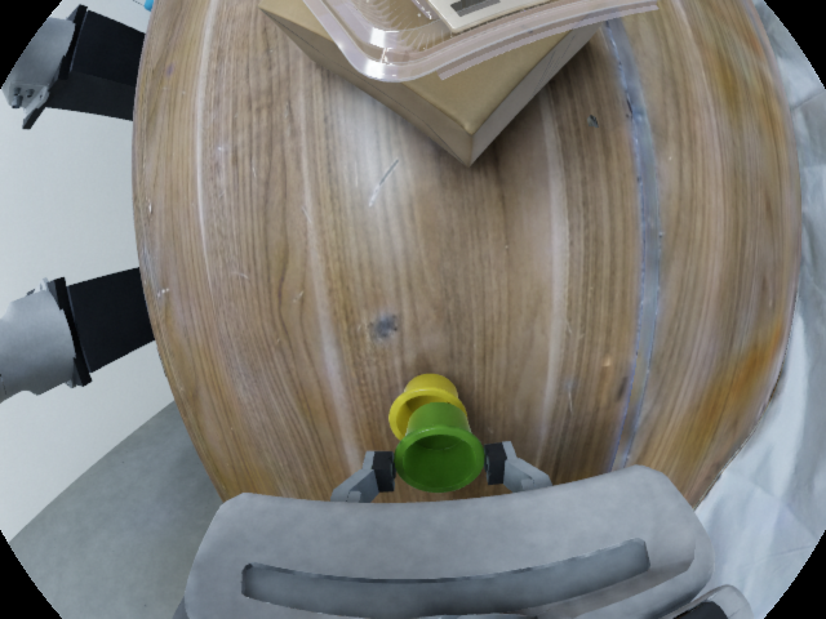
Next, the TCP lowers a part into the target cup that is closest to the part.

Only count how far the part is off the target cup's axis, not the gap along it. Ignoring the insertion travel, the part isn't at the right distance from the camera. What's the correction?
Move it farther from the camera.

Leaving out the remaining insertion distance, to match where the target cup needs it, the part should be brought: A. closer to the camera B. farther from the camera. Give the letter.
B

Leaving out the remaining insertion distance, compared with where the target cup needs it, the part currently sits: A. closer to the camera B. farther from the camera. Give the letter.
A

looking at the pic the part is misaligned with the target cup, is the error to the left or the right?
to the right

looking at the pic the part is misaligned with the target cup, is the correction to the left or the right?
to the left

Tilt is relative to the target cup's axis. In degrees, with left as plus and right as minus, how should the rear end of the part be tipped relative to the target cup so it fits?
+3.5°

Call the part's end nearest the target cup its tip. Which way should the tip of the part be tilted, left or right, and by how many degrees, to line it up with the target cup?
Right, 3.5 degrees

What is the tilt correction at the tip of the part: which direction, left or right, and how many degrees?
Right, 3.5°
